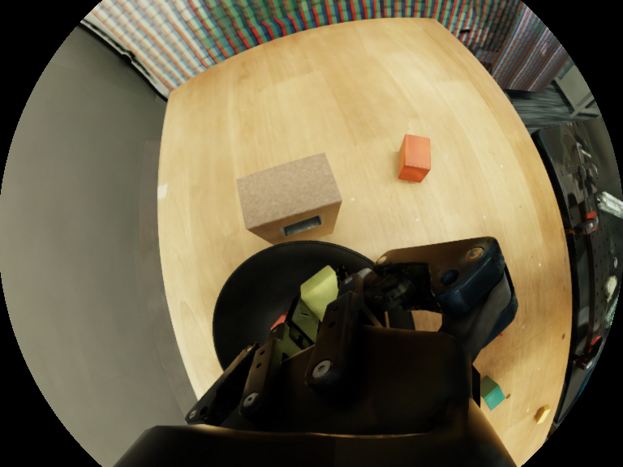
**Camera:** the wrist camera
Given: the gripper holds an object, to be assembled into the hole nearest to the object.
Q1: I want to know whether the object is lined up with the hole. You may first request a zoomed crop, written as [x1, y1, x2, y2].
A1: [220, 180, 370, 330]
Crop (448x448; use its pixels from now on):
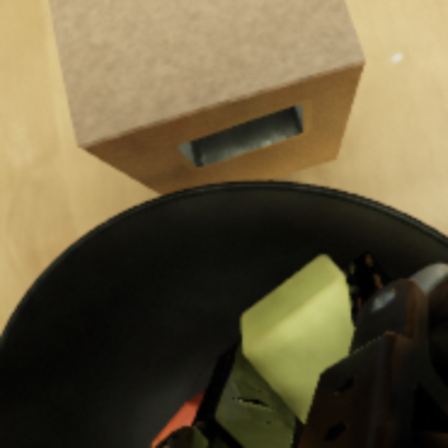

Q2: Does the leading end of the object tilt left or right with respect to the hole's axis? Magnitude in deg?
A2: Left, 23.7 degrees

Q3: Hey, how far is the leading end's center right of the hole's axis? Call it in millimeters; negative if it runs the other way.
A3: -1.5

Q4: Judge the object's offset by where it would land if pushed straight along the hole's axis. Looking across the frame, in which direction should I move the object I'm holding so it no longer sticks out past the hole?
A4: To the right.

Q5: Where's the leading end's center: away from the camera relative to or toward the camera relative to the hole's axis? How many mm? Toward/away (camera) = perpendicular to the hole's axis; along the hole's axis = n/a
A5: Can't tell exactly from this view: somewhere between 5.0 mm toward and 6.0 mm away. A closer look or another angle would help.

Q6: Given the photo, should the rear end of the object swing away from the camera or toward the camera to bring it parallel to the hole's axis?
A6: Toward

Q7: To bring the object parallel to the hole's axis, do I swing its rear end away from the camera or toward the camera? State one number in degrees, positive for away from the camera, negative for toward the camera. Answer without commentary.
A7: -14.3
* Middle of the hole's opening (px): x=244, y=139
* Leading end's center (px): x=284, y=298
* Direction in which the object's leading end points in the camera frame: [-0.64, -0.77, -0.08]
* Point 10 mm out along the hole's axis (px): x=256, y=178
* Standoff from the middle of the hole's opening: 39.0 mm
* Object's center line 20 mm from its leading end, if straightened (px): x=308, y=379
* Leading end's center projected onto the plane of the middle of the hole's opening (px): x=238, y=140
